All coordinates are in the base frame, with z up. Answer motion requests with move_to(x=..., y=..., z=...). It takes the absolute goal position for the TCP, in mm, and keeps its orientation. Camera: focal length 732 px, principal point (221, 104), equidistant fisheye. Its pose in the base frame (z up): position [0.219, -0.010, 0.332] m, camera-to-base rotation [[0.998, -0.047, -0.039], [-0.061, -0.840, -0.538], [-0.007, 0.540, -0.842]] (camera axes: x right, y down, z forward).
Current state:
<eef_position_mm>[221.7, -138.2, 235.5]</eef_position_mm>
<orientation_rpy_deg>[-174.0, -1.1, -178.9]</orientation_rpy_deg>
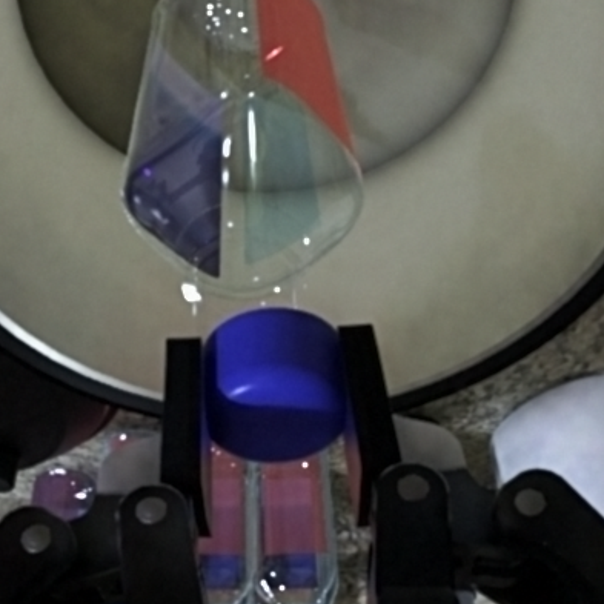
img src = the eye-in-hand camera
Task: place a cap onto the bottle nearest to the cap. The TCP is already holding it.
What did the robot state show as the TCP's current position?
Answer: [221.7, -138.2, 235.5]
